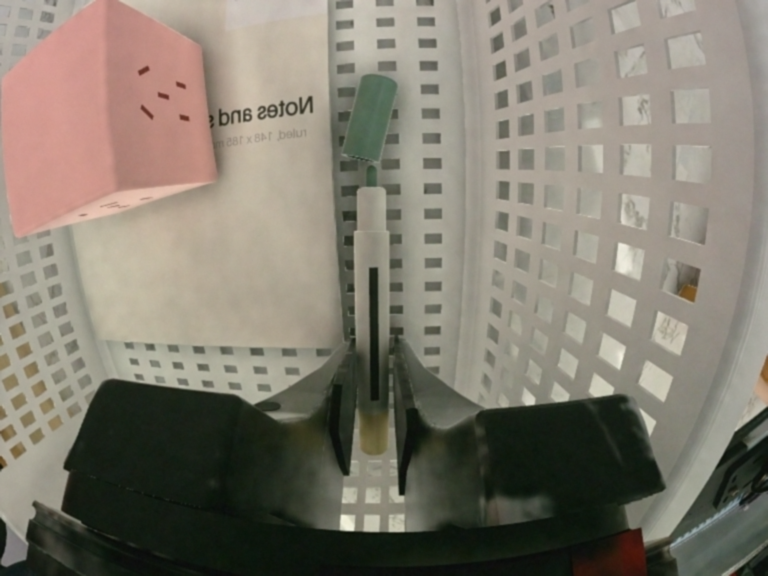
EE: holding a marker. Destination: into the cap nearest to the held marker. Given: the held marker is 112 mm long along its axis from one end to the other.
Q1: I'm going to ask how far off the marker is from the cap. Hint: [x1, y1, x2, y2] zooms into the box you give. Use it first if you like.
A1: [320, 130, 460, 270]
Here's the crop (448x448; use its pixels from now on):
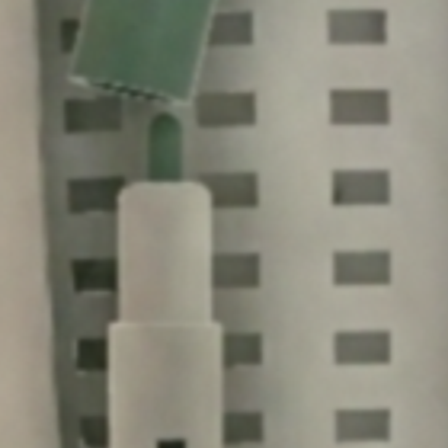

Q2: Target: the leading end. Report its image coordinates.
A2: (164, 113)

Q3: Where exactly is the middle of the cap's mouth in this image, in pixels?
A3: (129, 91)

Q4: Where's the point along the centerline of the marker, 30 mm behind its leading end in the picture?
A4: (165, 386)

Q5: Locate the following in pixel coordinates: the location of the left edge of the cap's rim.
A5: (83, 81)

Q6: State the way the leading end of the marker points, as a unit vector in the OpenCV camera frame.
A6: [0.00, -0.98, -0.19]

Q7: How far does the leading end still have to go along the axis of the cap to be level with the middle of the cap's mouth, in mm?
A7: 1.6 mm

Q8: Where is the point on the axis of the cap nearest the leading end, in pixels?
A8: (126, 105)

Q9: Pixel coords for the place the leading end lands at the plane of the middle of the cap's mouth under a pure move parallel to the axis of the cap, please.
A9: (168, 99)

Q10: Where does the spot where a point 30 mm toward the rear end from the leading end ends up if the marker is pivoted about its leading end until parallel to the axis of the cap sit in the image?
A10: (104, 377)

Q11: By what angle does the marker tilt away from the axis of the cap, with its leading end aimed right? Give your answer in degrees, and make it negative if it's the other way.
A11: -13

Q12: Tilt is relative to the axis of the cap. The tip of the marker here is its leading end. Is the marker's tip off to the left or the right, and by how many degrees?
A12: The left, 13°

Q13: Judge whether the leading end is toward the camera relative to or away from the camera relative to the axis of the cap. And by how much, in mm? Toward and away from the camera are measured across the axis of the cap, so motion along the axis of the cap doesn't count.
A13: Can't tell exactly from this view: somewhere between 12.0 mm toward and 8.0 mm away. A closer look or another angle would help.

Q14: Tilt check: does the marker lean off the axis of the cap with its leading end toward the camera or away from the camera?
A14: away

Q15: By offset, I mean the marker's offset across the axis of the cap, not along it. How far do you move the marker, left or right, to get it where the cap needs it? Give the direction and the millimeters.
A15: 4.3 mm left

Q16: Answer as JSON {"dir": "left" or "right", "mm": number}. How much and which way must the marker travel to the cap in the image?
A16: {"dir": "left", "mm": 4.3}

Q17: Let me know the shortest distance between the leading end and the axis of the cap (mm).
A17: 4.4 mm
